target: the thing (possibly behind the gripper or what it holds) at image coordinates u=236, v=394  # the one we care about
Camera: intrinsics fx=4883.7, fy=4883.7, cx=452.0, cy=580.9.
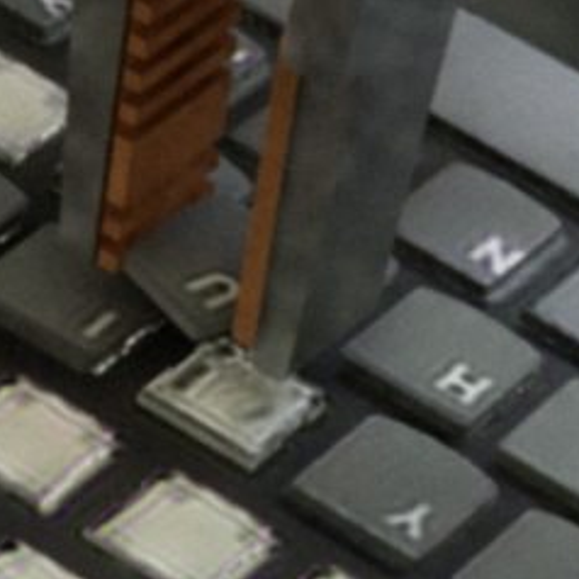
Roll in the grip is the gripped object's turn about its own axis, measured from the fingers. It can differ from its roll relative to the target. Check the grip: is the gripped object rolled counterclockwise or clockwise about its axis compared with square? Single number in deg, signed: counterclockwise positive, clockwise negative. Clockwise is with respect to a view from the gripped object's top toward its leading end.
-18
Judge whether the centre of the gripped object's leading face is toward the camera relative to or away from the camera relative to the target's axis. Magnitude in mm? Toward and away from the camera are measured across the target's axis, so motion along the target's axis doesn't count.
Away, 8.2 mm
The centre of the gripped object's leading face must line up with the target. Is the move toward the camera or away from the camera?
Toward
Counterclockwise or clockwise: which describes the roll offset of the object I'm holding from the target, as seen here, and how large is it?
Clockwise, 18°.
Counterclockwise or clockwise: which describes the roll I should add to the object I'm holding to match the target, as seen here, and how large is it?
Counterclockwise, 18°.
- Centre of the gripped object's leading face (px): [213, 271]
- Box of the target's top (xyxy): [137, 328, 333, 462]
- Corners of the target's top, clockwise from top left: [137, 392], [220, 328], [333, 395], [252, 462]
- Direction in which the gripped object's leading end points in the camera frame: [-0.15, 0.72, 0.68]
